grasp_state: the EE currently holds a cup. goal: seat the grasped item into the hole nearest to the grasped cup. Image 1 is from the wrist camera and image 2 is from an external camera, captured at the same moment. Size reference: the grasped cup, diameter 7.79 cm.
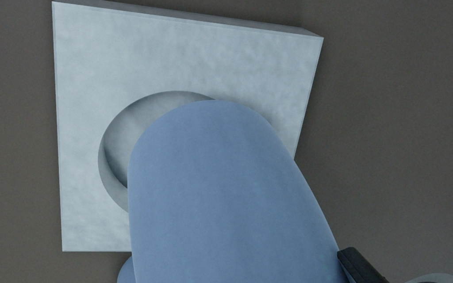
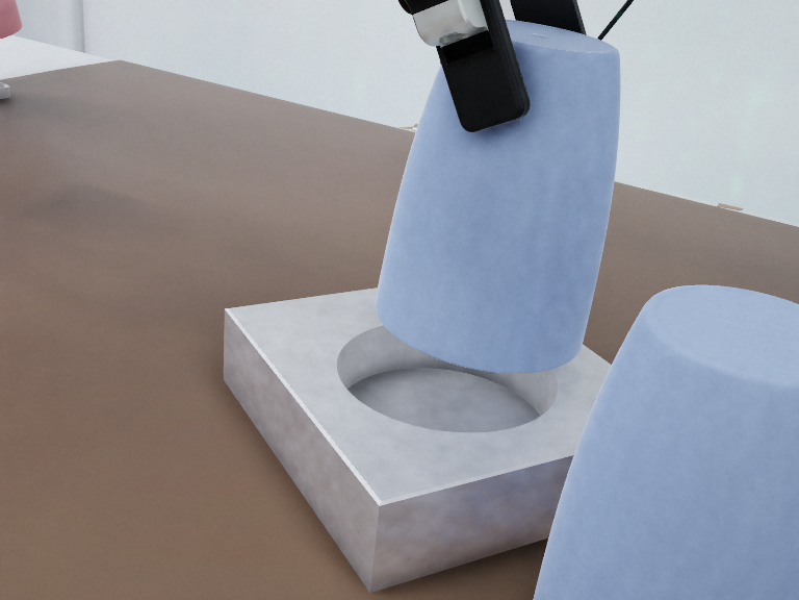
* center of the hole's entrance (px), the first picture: (177, 163)
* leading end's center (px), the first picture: (208, 172)
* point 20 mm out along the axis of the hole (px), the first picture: (179, 183)
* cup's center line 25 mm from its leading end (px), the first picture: (217, 202)
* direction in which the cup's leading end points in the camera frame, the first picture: [-0.21, -0.45, 0.87]
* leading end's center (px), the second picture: (478, 320)
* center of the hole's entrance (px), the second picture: (447, 370)
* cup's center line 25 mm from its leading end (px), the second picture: (491, 259)
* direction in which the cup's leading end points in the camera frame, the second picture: [-0.16, 0.89, 0.42]
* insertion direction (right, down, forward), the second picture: [-0.09, 0.90, 0.42]
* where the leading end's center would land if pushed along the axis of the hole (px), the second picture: (472, 359)
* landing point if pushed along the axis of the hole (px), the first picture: (204, 157)
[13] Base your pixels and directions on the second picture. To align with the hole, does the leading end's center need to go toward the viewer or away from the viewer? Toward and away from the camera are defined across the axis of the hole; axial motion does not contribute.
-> toward
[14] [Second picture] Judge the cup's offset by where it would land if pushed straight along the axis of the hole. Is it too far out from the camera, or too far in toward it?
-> Too far out from the camera, 12 mm.
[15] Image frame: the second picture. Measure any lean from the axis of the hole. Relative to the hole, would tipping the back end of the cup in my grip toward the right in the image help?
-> No
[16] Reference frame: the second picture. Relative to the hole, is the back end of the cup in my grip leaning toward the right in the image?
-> Yes
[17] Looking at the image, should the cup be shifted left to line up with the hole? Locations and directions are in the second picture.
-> Yes
